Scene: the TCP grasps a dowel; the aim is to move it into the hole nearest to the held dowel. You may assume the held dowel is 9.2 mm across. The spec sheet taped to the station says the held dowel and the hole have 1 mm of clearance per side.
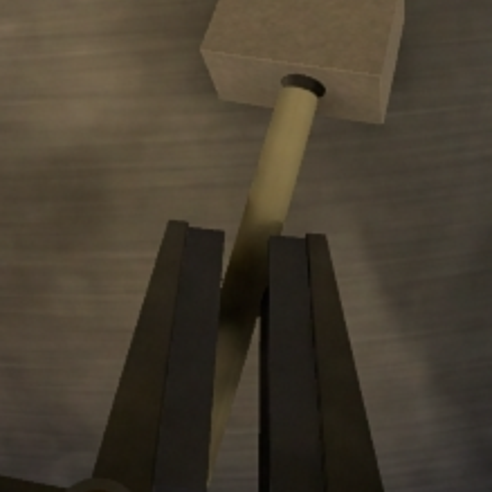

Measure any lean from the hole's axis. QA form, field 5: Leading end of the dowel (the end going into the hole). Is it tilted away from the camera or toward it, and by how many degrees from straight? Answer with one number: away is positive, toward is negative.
-7.9°

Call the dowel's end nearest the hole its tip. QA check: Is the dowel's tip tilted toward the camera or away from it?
The tip is tilted 7.9° toward the camera.

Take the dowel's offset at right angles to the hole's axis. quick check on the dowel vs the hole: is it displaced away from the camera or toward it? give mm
toward the camera, 3 mm

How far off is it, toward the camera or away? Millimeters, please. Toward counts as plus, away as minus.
+3 mm
